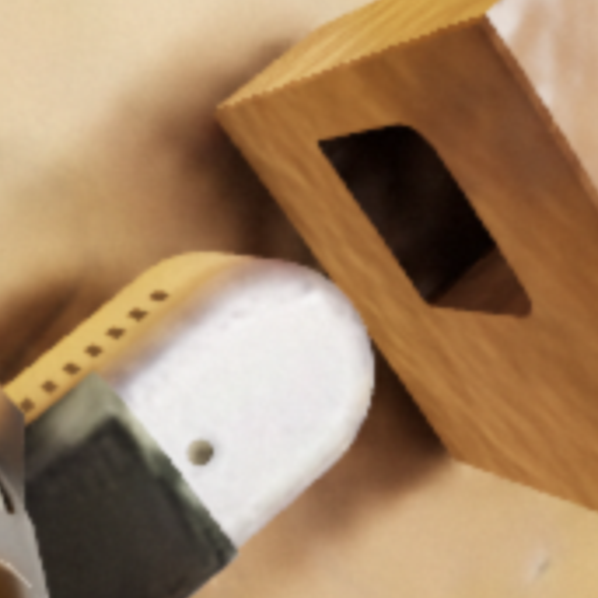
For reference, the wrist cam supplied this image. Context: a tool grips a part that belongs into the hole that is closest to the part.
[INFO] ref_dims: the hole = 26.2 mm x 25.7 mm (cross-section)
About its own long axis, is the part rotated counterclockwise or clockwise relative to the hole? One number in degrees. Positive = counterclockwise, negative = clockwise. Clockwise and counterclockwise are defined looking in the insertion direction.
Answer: -1.9
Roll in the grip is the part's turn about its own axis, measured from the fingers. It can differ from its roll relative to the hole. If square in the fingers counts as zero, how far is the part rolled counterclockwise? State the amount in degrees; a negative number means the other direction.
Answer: -2.6
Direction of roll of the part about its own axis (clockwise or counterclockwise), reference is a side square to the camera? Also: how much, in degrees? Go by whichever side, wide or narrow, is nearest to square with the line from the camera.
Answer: Clockwise, 19.4°
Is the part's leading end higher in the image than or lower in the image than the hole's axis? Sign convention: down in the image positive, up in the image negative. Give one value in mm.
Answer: -2.0
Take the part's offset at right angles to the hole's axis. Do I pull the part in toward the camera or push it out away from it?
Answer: Push it out away from the camera, 1.6 mm.
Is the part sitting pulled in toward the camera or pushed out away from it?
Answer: Pulled in toward the camera, 1.6 mm.
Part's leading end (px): (313, 296)
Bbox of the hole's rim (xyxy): [313, 119, 544, 320]
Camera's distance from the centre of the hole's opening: 12.7 cm
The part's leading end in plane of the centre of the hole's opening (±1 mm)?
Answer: No
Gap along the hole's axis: 15.8 mm
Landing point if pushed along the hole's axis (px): (415, 206)
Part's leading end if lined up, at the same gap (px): (322, 313)
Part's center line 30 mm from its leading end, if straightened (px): (97, 476)
